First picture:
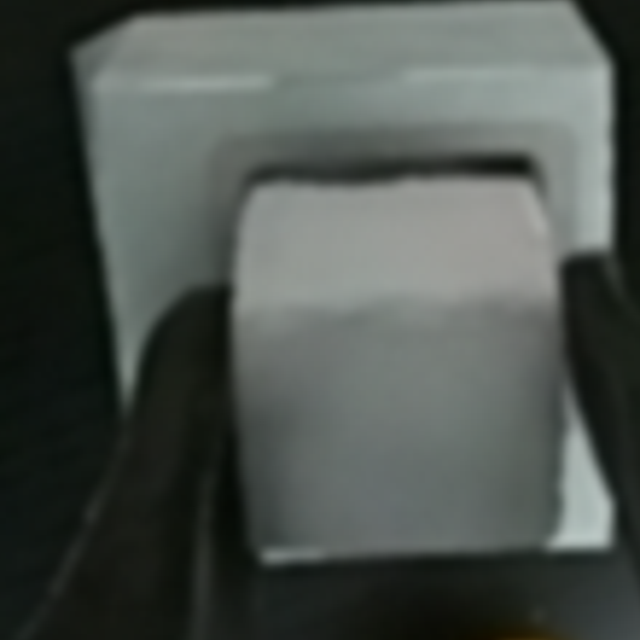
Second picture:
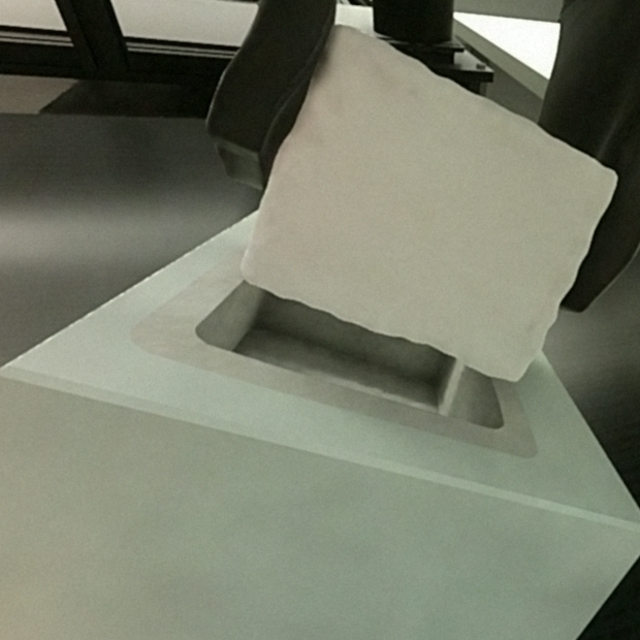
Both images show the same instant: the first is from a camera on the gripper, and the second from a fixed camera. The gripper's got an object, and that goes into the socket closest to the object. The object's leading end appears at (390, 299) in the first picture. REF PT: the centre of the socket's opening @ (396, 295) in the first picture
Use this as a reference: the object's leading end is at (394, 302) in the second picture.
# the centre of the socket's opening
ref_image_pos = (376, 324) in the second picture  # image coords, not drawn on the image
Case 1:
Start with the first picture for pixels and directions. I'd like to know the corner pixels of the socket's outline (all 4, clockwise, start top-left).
(236, 163), (544, 149), (547, 420), (256, 433)
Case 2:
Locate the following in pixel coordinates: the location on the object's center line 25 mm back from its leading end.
(394, 421)
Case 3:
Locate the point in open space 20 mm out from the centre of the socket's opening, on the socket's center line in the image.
(401, 373)
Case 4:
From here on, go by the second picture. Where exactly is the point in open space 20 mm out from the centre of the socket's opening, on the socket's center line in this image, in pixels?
(431, 199)
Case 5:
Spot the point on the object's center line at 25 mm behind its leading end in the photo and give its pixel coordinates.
(469, 133)
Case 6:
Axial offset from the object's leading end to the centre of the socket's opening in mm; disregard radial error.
5 mm
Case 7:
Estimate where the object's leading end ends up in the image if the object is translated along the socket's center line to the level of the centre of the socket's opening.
(380, 331)
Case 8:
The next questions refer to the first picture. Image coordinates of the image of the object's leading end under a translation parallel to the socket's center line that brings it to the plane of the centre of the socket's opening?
(389, 282)
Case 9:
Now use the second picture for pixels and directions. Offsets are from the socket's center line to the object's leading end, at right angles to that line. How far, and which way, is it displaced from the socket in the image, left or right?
1 mm right
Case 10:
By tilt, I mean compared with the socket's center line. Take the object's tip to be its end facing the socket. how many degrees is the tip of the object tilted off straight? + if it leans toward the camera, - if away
+4.7°
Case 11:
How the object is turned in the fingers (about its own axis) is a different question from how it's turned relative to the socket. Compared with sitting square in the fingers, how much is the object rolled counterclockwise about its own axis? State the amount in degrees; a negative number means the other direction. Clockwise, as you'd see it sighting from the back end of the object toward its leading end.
-7.0
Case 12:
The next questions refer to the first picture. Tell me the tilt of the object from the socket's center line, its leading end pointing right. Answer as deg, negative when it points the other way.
0.5
